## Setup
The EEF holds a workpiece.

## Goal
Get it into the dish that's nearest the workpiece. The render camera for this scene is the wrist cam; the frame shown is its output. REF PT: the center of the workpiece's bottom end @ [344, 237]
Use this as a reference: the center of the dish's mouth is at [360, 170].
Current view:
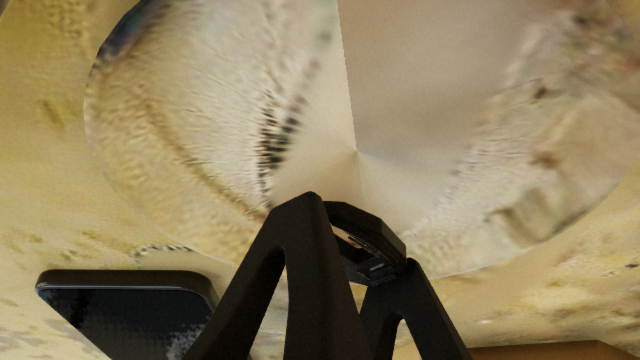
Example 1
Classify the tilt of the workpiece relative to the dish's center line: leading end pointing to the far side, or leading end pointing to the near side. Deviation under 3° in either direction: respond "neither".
neither
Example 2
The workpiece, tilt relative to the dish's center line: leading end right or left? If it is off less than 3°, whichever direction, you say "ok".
ok
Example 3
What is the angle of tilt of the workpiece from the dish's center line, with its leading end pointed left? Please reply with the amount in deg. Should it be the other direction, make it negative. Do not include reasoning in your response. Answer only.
0
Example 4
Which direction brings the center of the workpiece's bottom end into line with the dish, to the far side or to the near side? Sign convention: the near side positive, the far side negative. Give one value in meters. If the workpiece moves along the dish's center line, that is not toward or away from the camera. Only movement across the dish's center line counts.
+0.0055
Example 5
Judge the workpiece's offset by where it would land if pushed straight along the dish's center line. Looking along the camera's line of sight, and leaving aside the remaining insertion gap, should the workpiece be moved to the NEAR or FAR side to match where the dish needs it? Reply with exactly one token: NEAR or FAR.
NEAR
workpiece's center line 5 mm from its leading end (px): [343, 253]
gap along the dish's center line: 0.0182 m
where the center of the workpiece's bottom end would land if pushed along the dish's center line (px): [346, 182]
